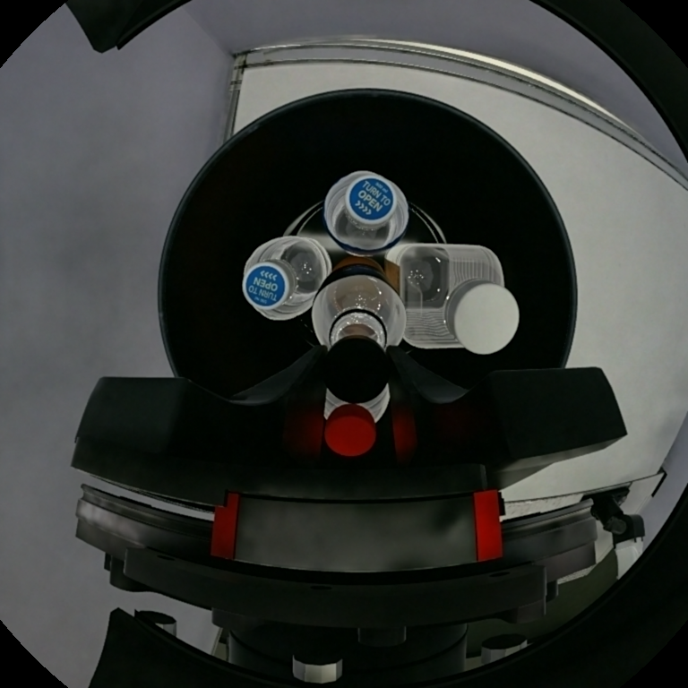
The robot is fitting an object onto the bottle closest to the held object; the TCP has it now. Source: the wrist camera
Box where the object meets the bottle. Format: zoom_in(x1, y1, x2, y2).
zoom_in(280, 290, 430, 440)
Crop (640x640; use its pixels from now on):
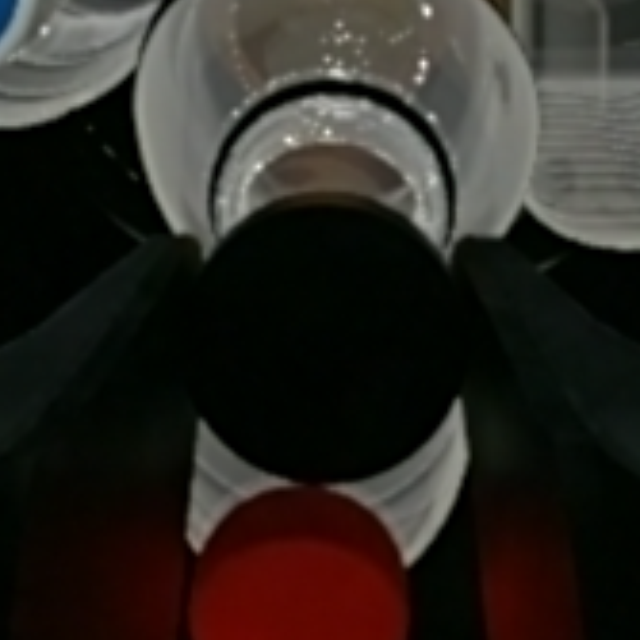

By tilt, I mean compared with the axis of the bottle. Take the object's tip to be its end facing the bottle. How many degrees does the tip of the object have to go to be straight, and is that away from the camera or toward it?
10°, toward the camera

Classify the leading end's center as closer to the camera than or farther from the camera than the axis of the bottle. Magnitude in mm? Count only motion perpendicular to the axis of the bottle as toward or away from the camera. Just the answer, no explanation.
7.5 mm farther

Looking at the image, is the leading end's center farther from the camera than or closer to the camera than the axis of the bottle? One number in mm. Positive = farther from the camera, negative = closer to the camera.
7.5
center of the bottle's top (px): (329, 233)
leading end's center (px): (325, 326)
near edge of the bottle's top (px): (335, 127)
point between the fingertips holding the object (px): (323, 220)
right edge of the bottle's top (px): (438, 240)
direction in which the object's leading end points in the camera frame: [0.06, -0.15, 0.99]
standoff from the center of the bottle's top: 9.5 mm
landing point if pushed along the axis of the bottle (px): (327, 295)
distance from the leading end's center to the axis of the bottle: 7.5 mm
